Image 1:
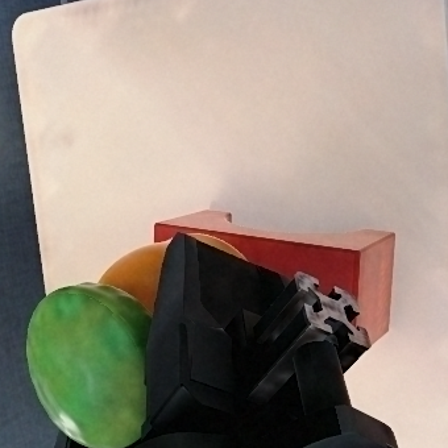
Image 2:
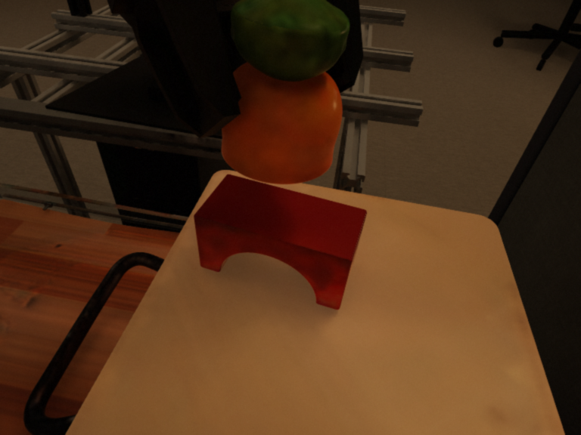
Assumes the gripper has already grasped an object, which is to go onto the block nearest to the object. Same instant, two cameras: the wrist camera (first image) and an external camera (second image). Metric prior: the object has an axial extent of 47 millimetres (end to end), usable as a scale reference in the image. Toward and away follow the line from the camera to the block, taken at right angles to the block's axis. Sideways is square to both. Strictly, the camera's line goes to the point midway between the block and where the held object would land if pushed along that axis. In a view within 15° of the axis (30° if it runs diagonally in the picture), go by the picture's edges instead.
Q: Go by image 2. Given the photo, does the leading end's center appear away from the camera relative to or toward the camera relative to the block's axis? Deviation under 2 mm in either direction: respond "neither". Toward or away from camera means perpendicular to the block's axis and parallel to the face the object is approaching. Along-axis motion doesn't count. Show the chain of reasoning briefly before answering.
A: Image 2: leading end at (277, 152), block at (282, 212)
Image 1: leading end at (203, 309), block at (245, 288)
Let g be the gap along the axis, d the offset away from image 2's camera, and s the offset to the right in image 2
s ≈ -2.9 mm
In image 2 it looks 19.5 mm out along the axis: 0.75 g + 0.66 d + 0.01 s = 19.5
In image 1 it looks 0.3 mm across the axis (down is positive): 0.97 d - 0.23 s = 0.3
Solving: g = 26.4 mm, d = -0.4 mm
Answer: neither

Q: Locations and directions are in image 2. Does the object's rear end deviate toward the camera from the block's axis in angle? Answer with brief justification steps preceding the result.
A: If it were straight, the object would be seen about 57° from end-on
It's seen about 58° from end-on
Its rear end leans 58 - 57 = 1° away from the camera, so its leading end points toward the camera
Answer: No

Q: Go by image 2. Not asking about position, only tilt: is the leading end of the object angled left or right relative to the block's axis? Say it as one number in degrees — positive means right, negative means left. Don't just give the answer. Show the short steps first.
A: Leading end at (277, 152)
30 mm back along its center line: (286, 61)
If it were straight, that would be at (281, 62)
The difference has a component of 5.0 px right
At about 3.57 px/mm, that's 5.0 / 3.57 = 1.4 mm
Its rear end leans asin(1.4 / 30) = 3° that way, so its leading end points left
Answer: -3

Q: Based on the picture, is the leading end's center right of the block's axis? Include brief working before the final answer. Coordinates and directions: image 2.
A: Leading end at (277, 152), block at (282, 212)
Gap along the axis ≈ 26.6 mm
Pushed straight on, it lands at (274, 212)
Its miss has a component of 7.7 px left
Scale that way ≈ 2.64 px/mm
Offset = 7.7 / 2.64 = 2.9 mm
Answer: No
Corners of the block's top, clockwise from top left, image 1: (152, 222), (359, 250), (352, 364), (150, 319)
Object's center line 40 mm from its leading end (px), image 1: (92, 366)
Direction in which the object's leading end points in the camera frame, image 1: [0.58, -0.17, 0.79]
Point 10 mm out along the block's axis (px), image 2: (283, 191)
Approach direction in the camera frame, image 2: [-0.06, 0.74, 0.67]
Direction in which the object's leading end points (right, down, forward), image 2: [-0.11, 0.75, 0.65]
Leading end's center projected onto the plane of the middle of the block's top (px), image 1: (254, 285)
